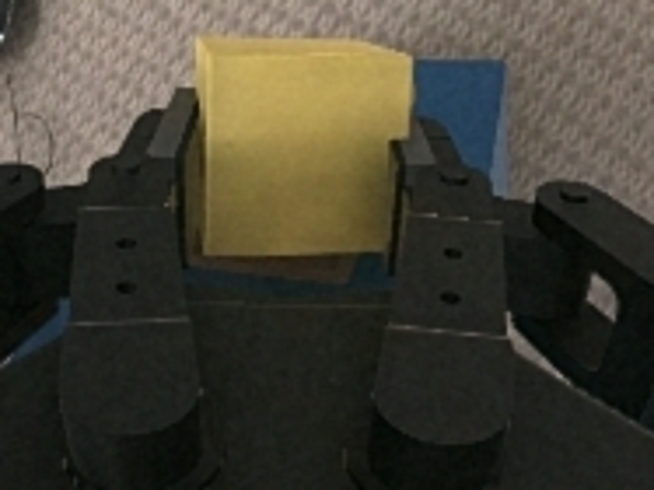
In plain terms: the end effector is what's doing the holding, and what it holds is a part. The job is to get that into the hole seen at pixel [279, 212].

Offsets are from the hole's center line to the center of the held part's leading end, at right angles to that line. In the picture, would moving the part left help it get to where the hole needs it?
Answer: Yes

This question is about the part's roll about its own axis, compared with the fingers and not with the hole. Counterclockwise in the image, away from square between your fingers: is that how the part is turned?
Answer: Yes

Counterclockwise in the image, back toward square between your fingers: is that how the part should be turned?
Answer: No

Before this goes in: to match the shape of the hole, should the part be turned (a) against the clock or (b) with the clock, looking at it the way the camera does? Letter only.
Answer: b

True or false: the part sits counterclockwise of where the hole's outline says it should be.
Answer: True.

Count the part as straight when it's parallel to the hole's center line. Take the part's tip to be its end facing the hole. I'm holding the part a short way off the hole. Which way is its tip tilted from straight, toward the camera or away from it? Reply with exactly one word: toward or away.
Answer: toward

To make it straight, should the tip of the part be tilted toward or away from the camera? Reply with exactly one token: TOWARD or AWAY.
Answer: AWAY

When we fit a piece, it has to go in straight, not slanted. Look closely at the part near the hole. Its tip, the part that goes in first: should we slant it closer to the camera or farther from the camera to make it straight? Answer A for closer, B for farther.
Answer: B

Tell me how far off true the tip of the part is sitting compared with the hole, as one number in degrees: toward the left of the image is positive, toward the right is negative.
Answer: 11°

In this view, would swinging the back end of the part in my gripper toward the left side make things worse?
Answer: No

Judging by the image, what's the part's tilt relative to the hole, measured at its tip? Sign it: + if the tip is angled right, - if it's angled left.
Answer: -11°

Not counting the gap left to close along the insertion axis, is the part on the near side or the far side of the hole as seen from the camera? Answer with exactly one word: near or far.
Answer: near

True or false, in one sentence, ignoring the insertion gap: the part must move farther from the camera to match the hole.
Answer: True, it must move farther from the camera.

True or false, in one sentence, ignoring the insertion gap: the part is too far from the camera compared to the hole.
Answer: False, it is not too far from the camera.
